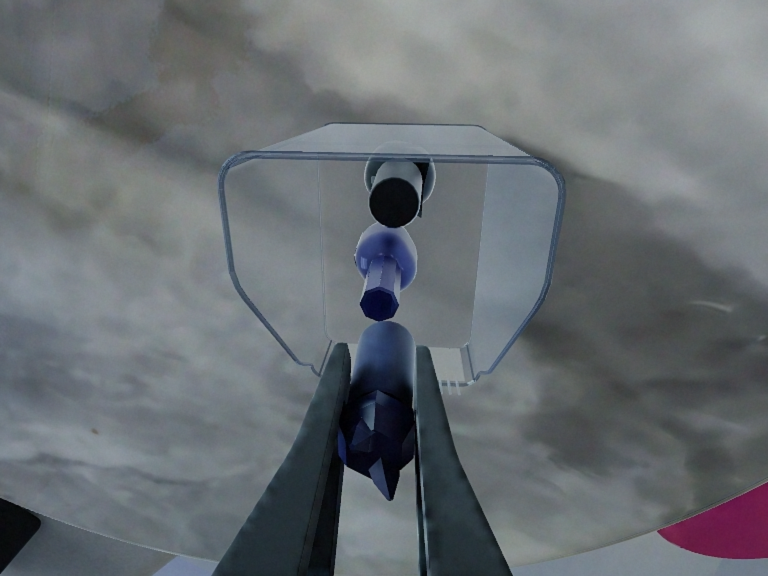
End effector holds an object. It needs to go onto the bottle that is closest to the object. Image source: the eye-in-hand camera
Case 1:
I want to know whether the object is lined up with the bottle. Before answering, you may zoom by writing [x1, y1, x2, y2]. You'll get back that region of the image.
[310, 270, 520, 480]
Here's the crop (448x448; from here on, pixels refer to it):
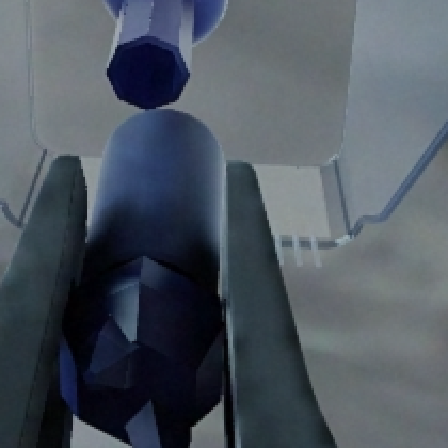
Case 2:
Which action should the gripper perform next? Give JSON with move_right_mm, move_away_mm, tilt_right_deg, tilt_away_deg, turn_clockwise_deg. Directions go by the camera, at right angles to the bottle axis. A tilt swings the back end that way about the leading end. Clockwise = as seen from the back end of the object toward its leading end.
{"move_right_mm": -5.2, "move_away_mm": -4.6, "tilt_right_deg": 0, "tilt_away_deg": 1, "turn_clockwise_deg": 0}
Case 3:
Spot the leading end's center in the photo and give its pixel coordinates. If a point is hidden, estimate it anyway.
(163, 162)
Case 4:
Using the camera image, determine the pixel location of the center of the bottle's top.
(147, 73)
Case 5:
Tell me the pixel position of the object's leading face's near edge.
(172, 107)
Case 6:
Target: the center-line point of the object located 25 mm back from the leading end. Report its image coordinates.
(153, 247)
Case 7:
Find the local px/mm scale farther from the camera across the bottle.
4.8
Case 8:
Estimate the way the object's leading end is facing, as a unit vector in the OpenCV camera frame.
[0.06, -0.37, 0.93]
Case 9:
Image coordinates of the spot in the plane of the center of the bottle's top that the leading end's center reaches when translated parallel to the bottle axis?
(171, 99)
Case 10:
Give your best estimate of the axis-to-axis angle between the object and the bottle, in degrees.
1
